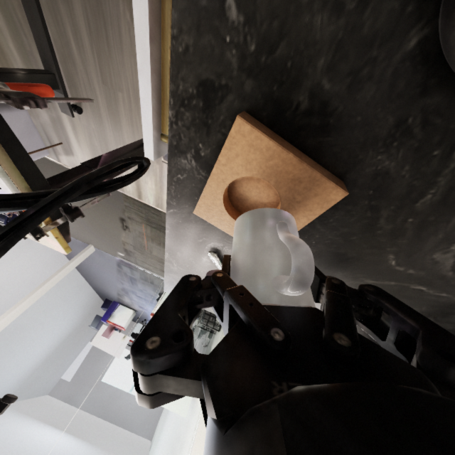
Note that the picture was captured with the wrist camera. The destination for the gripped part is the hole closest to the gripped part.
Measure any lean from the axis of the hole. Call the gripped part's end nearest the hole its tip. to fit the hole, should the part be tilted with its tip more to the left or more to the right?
right
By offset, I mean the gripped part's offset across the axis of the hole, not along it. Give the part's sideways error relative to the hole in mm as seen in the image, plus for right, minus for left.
+21 mm
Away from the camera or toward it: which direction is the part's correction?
Toward the camera.
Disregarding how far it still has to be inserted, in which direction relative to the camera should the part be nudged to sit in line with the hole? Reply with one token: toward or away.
toward
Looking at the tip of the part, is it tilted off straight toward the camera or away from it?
Toward
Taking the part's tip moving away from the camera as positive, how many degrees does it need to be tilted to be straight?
18°
